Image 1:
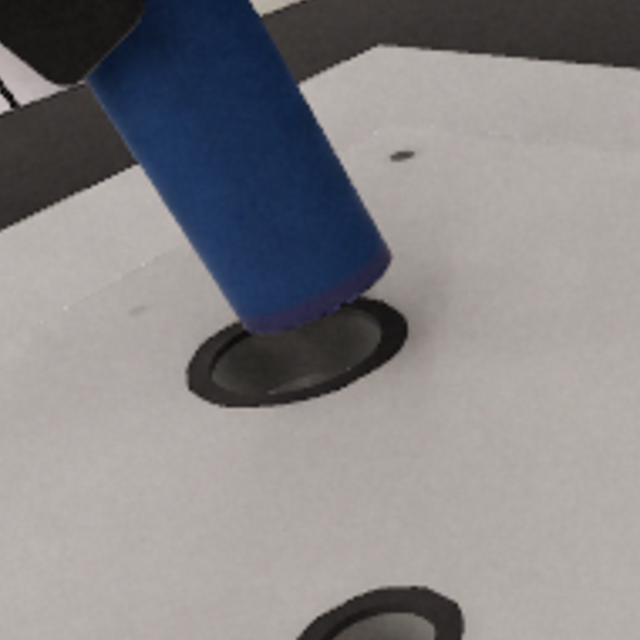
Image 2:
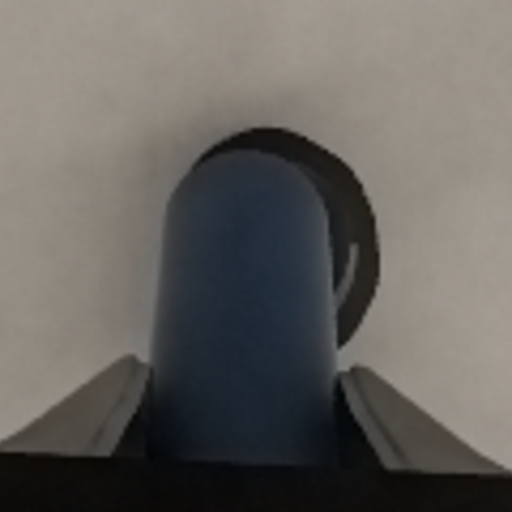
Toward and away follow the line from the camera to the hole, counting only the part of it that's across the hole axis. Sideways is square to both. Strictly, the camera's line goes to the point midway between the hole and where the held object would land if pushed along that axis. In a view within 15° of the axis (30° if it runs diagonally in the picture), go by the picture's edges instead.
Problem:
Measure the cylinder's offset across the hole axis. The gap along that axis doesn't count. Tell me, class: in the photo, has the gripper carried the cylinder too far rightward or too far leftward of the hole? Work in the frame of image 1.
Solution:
It has carried it too far rightward.
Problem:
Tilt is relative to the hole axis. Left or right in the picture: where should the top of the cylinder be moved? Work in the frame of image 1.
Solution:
Right
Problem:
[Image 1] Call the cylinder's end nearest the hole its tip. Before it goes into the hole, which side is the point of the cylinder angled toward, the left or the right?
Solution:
It's angled toward the right.
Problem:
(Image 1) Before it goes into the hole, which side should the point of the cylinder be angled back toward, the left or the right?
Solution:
It should be angled back toward the left.
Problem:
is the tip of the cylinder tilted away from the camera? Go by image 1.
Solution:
no
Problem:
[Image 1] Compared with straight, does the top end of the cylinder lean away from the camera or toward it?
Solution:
away
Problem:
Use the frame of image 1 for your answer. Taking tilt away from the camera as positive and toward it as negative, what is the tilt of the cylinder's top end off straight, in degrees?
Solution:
+8.5°
